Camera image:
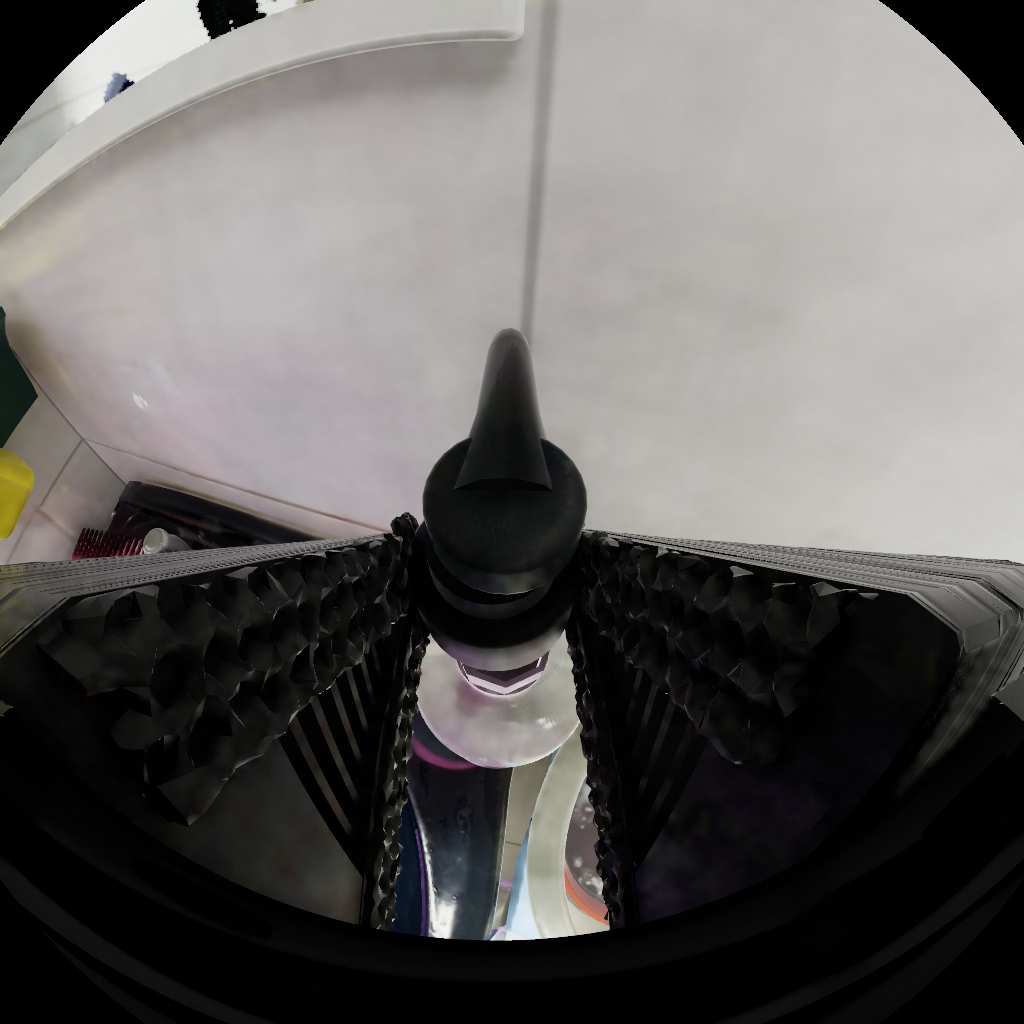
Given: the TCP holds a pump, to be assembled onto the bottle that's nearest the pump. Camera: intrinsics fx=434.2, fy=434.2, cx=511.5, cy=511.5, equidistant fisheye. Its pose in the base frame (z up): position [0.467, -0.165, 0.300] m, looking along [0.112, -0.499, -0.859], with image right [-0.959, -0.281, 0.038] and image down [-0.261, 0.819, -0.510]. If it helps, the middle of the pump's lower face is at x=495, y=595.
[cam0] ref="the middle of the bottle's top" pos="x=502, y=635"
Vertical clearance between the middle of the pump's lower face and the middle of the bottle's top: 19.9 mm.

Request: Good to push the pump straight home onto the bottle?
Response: No. Shift the pump 0.2 cm right and 0.3 cm to the near side. Then slide it straight on.
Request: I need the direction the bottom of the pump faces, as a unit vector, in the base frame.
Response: [-0.02, 0.00, -1.00]
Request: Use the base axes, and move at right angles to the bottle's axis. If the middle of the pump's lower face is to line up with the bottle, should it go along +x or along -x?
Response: -x
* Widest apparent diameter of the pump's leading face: 150 px
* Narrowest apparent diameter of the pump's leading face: 141 px
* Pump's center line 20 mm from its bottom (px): x=494, y=553
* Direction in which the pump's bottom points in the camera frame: [-0.02, 0.51, 0.86]
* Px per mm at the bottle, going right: 4.1
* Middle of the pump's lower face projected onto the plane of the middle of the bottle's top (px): x=495, y=623
